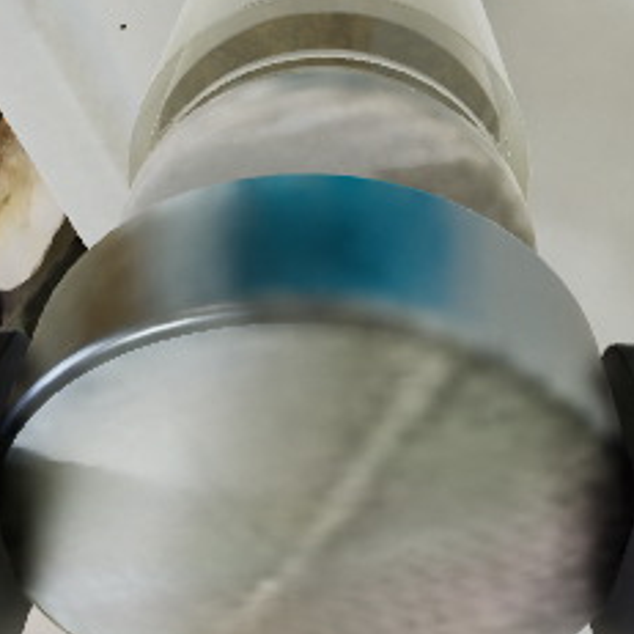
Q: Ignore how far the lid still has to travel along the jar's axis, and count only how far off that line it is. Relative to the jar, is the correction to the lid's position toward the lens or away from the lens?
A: Toward the lens
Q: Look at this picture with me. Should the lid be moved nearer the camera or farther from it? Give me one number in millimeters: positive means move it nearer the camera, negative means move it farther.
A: +1.8 mm
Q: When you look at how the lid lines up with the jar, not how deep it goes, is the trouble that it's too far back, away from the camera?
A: Yes
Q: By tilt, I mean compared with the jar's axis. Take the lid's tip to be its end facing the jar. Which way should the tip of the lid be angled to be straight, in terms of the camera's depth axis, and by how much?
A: Away from the camera, 3.8°
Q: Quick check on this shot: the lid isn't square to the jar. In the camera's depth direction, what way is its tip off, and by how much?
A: Toward the camera, 3.8°
